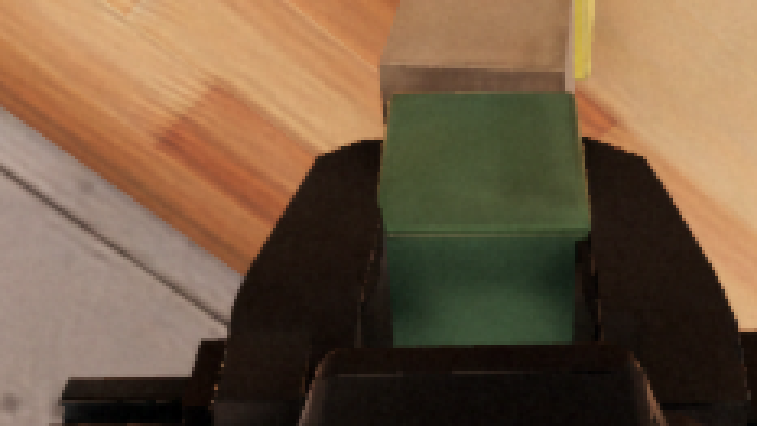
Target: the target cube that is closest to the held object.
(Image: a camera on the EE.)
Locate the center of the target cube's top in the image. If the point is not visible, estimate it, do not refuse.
[474, 141]
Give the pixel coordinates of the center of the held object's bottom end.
[482, 160]
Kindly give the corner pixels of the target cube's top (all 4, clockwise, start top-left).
[376, 63], [566, 71], [566, 214], [390, 203]
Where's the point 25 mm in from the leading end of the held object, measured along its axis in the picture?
[483, 288]
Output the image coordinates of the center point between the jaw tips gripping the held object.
[483, 197]
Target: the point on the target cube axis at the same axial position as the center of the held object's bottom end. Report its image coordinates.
[470, 157]
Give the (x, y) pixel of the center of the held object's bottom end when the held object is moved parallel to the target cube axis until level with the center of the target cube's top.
[486, 143]
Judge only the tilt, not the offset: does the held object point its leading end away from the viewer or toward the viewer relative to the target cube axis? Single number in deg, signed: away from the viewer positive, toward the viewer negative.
-1
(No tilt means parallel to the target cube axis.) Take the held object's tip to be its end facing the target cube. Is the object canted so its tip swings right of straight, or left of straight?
Left
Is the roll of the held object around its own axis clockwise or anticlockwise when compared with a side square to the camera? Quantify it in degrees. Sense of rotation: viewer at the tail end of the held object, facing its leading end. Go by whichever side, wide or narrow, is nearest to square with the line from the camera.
0°
